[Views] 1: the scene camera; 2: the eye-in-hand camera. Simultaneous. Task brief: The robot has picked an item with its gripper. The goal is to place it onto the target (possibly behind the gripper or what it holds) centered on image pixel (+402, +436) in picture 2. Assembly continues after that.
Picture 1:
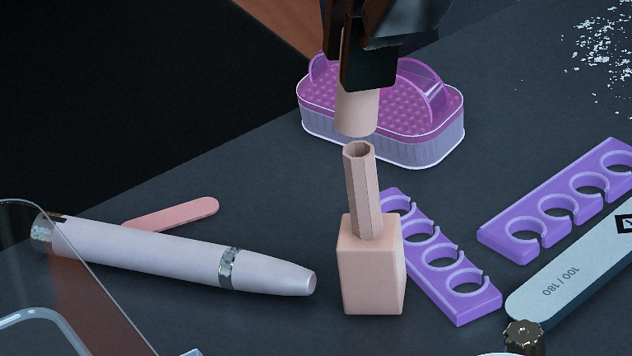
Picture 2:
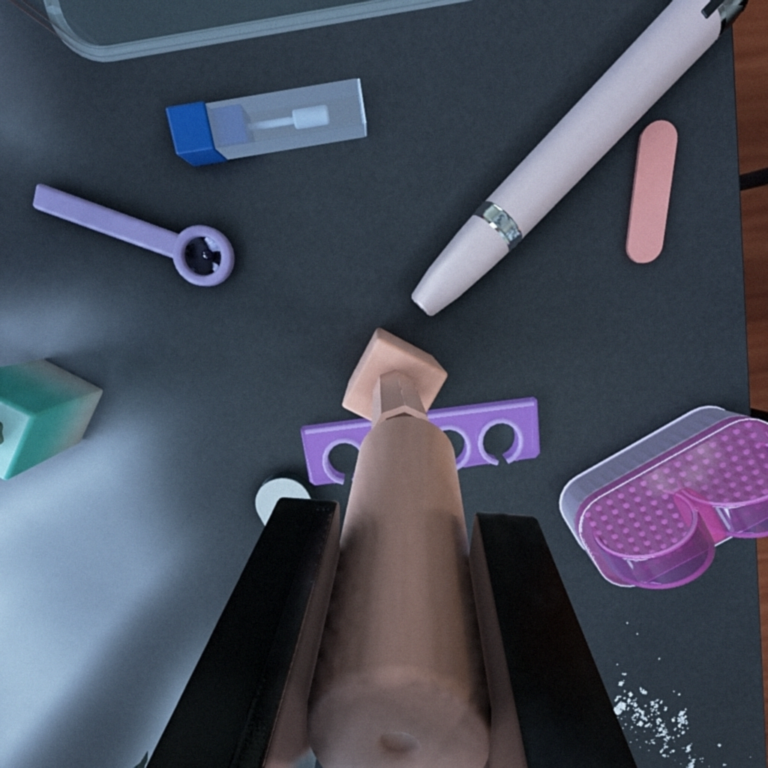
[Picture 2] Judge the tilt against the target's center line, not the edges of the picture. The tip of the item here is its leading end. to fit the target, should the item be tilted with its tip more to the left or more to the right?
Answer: left
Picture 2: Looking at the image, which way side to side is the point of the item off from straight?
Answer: Right
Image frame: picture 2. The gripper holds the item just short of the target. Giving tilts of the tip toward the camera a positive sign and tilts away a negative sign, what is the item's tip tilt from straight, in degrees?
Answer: +7°
